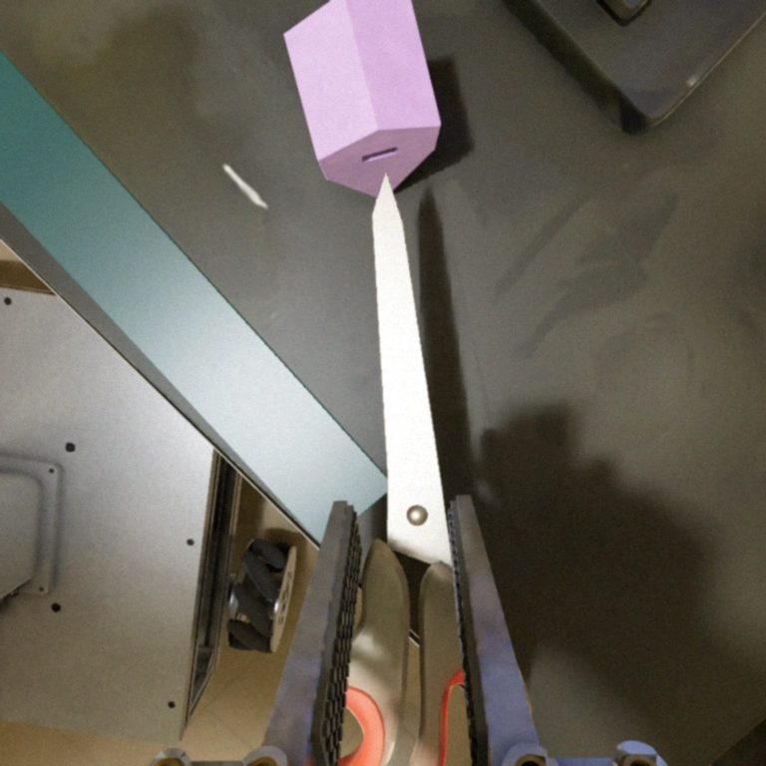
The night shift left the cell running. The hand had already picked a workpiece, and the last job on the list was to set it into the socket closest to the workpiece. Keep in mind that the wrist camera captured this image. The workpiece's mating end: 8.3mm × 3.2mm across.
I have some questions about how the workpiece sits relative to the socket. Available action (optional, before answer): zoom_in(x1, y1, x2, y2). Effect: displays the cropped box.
zoom_in(300, 120, 460, 280)
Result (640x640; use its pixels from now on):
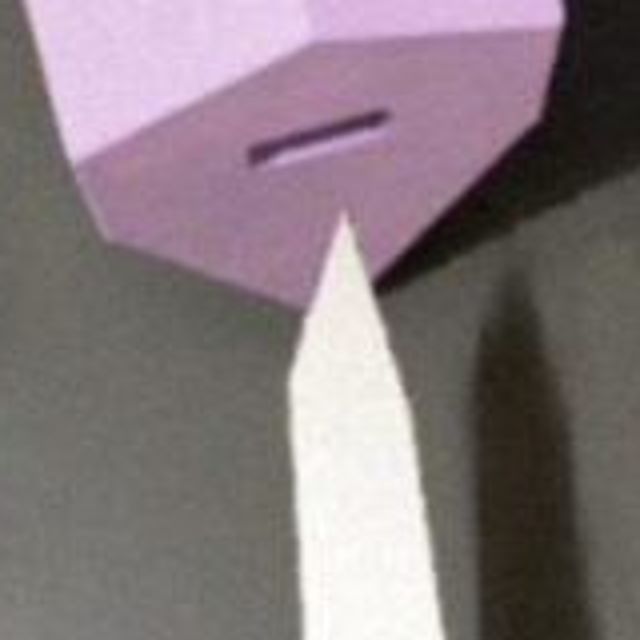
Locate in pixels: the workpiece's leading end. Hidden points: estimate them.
(344, 205)
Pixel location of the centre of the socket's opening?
(319, 140)
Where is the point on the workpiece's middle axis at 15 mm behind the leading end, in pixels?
(350, 404)
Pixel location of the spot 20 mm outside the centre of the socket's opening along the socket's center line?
(385, 394)
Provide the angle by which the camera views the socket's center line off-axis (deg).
73 degrees
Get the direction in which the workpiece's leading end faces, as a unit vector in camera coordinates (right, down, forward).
[-0.03, -0.99, -0.11]
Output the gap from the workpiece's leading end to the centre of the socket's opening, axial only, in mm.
6 mm
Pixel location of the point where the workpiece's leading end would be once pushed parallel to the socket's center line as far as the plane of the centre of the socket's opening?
(324, 128)
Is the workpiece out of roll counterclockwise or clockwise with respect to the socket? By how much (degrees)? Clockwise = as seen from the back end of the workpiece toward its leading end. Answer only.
Counterclockwise, 3 degrees
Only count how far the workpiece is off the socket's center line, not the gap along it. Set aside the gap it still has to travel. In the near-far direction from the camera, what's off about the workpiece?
It's too near the camera.
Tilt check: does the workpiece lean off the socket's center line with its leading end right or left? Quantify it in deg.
Right, 13 degrees
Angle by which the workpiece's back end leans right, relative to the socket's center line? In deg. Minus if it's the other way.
-13
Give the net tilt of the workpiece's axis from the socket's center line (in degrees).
13 degrees
